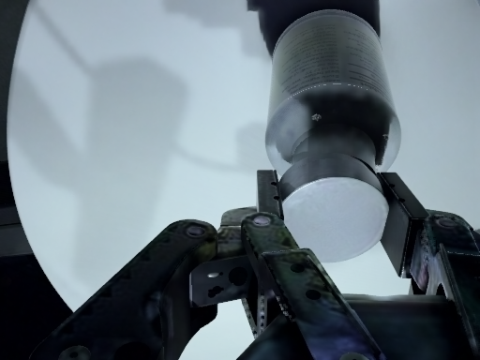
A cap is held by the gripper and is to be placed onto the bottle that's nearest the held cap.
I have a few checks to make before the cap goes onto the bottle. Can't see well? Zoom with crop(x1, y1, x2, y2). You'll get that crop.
crop(160, 30, 370, 240)
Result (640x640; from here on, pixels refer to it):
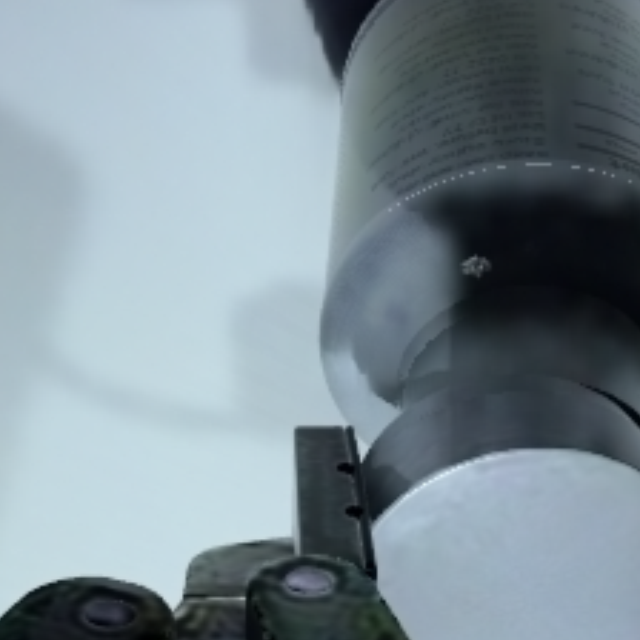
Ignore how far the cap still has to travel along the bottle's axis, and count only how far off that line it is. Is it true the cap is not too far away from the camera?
Yes
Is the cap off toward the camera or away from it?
toward
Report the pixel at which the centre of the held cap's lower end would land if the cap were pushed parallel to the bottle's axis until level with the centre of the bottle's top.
(500, 464)
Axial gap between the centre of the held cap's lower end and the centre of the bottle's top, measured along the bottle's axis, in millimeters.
6.0 mm
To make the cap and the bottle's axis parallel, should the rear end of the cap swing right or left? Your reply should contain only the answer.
left
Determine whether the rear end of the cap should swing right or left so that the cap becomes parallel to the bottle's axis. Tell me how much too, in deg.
left, 6°
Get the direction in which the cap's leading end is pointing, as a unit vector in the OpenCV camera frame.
[0.01, -0.59, 0.81]
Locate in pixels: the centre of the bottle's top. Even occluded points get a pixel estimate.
(530, 473)
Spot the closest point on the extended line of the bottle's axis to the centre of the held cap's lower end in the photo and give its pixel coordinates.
(532, 508)
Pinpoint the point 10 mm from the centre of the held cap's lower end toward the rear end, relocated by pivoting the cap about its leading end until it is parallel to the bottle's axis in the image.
(504, 562)
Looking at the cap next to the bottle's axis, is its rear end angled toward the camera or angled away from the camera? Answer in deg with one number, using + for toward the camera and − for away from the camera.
+8
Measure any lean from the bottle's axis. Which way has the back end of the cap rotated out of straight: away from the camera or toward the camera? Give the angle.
Toward the camera, 8°
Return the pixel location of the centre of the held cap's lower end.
(502, 499)
